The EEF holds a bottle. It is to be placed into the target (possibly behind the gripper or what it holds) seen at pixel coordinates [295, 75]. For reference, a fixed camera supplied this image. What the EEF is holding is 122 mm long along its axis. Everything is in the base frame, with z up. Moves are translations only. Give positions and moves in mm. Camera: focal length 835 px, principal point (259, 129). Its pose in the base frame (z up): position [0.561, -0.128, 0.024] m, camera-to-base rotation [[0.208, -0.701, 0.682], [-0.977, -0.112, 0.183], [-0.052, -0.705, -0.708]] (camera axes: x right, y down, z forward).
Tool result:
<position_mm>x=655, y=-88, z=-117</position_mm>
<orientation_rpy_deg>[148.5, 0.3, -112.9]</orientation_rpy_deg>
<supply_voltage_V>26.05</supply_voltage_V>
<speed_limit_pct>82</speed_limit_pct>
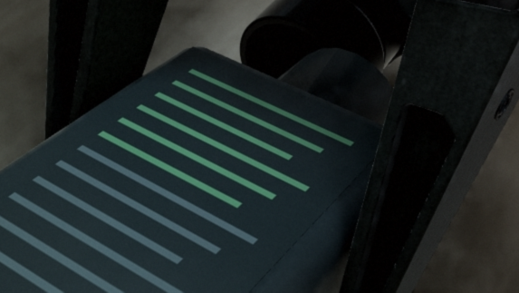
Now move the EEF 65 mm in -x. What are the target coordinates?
x=590, y=-88, z=-117
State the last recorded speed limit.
82%
